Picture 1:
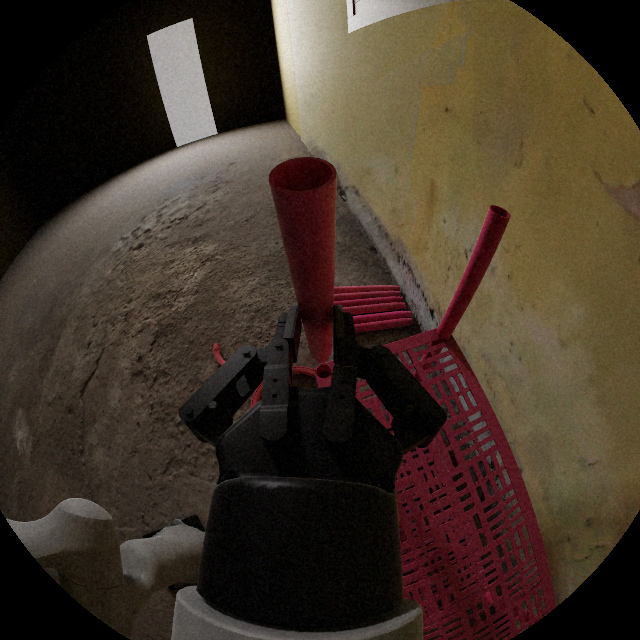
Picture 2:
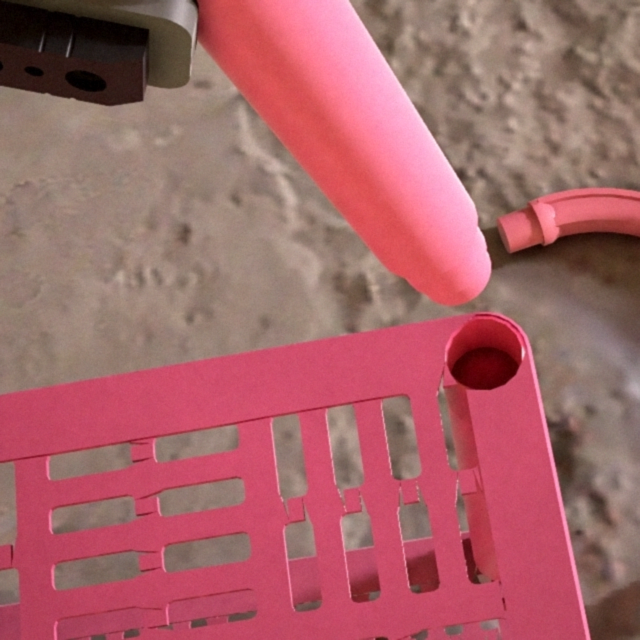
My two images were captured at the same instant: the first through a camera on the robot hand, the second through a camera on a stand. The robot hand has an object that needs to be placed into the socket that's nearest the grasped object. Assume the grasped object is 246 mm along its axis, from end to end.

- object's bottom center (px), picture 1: (321, 355)
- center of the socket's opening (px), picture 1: (323, 371)
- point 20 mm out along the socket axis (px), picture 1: (322, 365)
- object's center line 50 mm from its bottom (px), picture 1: (320, 343)
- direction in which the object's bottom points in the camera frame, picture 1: [0.03, 0.39, 0.92]
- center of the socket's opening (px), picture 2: (483, 354)
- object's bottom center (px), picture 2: (454, 271)
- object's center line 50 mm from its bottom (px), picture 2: (388, 178)
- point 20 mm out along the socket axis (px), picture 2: (481, 327)
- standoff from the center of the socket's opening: 56 mm
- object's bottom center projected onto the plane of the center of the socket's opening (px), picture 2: (465, 354)
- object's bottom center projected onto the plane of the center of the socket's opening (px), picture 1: (324, 374)

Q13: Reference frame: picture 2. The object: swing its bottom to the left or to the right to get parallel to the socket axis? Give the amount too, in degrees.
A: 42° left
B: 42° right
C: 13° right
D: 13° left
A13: D

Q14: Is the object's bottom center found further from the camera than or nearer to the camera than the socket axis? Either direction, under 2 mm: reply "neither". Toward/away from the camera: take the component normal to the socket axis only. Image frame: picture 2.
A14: neither

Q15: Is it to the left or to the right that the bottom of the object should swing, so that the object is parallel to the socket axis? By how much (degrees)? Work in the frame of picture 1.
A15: right, 1°

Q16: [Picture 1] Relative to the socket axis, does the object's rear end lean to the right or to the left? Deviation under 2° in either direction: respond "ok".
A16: ok
